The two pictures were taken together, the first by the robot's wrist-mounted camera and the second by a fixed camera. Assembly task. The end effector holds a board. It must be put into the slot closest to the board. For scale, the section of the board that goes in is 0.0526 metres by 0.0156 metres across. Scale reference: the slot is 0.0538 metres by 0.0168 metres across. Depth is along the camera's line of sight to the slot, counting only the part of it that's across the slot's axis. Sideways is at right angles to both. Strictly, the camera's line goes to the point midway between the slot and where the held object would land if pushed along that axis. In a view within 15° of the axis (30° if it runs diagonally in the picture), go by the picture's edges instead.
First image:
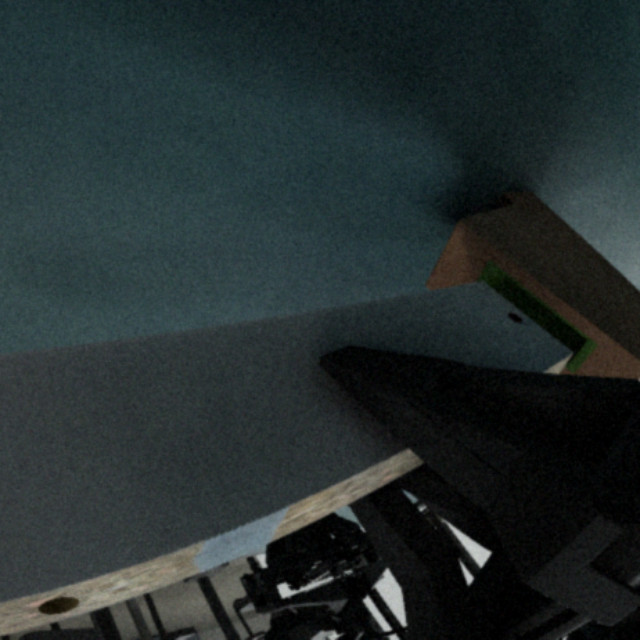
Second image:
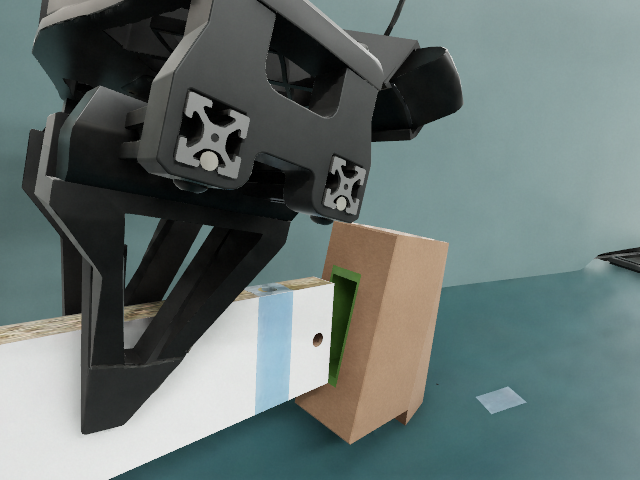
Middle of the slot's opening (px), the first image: [532, 316]
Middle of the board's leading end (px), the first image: [518, 329]
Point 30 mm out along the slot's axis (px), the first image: [502, 340]
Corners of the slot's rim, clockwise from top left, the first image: [495, 267], [588, 340], [567, 365], [479, 294]
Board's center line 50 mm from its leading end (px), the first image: [448, 355]
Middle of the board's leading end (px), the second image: [320, 329]
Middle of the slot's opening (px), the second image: [334, 325]
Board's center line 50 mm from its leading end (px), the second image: [233, 354]
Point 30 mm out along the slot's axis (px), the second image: [295, 331]
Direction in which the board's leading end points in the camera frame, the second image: [0.74, -0.05, 0.67]
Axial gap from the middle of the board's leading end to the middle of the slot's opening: 13 mm
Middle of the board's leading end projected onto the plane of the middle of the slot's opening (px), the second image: [336, 326]
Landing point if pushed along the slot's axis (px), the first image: [530, 319]
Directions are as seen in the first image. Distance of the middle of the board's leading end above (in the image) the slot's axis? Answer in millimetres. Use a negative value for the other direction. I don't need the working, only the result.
0
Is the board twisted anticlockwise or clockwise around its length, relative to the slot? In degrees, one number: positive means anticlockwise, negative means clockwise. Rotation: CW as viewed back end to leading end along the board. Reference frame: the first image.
4
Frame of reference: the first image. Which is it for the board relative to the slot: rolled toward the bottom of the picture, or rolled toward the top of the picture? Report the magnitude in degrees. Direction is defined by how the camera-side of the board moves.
Up, 4°
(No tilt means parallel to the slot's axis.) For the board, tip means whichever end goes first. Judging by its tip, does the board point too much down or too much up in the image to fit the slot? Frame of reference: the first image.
down
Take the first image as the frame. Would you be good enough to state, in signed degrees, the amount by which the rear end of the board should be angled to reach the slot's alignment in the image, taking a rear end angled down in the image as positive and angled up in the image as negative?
+9°
